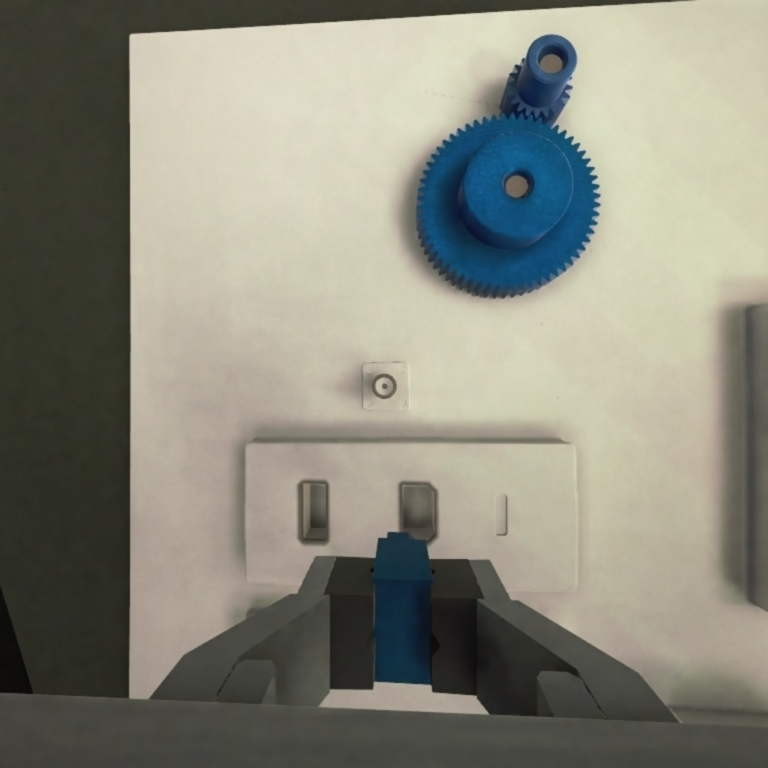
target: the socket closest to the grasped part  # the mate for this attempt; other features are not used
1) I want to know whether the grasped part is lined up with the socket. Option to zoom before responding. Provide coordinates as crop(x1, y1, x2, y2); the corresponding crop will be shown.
crop(300, 440, 530, 670)
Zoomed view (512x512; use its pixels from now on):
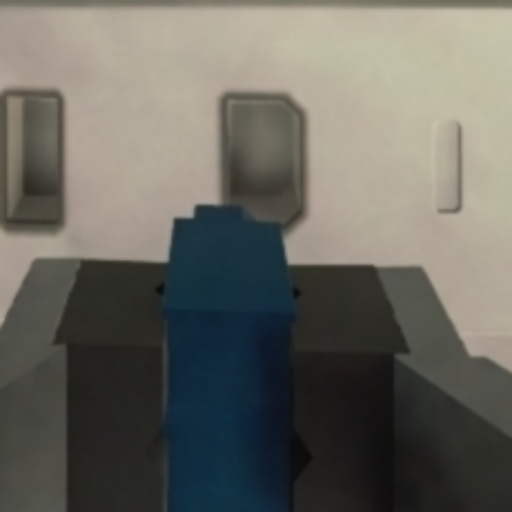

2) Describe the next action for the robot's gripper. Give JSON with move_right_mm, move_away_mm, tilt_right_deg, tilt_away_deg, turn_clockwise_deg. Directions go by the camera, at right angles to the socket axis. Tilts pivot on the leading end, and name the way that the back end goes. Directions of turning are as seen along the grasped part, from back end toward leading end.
{"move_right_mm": 6.3, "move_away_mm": -3.1, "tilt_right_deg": 0, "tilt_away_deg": -1, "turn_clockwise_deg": -1}

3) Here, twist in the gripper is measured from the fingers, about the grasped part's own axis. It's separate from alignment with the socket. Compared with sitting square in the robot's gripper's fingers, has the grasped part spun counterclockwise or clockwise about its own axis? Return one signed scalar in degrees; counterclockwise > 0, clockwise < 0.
0

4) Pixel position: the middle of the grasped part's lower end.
(226, 272)

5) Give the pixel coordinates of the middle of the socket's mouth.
(264, 163)

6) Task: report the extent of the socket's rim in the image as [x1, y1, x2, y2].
[227, 100, 301, 227]

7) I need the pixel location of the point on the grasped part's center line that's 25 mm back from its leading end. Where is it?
(229, 422)

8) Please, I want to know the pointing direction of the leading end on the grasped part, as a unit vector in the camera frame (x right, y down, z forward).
[0.04, -0.02, 1.00]

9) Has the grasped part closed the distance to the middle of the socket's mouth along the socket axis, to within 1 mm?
no

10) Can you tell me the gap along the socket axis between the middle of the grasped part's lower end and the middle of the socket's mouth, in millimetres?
26.5 mm

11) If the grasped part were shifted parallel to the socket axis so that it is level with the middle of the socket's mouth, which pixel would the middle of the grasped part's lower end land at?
(226, 185)
